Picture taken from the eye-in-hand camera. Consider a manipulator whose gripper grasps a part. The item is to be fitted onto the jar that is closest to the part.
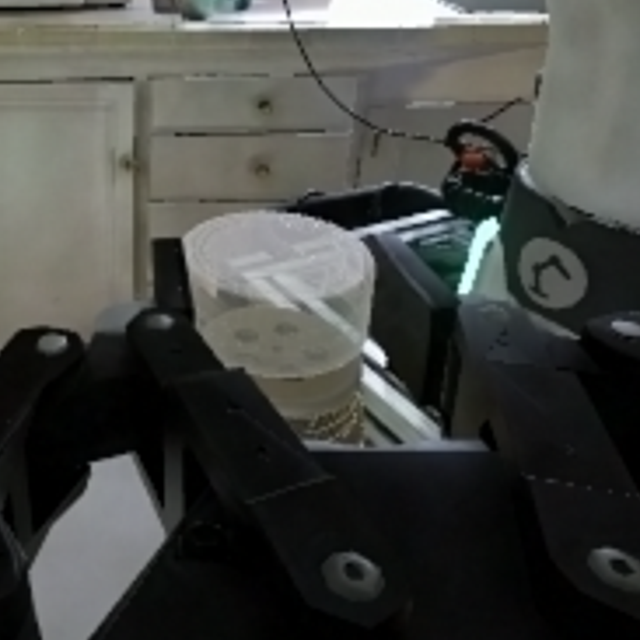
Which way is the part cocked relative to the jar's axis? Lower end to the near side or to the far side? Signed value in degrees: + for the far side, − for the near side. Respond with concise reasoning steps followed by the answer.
If it were straight, the part would be seen about 57° from end-on
It's seen about 56° from end-on
Its upper end leans 57 - 56 = 1° to the near side, so its lower end points to the far side
Answer: 1

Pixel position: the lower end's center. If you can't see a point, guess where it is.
(269, 318)

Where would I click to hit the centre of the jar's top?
(277, 349)

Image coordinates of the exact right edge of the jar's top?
(364, 359)

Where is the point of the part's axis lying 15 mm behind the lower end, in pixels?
(273, 262)

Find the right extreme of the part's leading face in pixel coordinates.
(367, 329)

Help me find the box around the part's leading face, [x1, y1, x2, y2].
[177, 271, 367, 377]

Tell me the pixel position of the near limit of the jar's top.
(273, 403)

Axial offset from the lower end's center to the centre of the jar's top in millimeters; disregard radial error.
8.6 mm

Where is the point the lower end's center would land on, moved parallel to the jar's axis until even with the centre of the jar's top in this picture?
(267, 348)
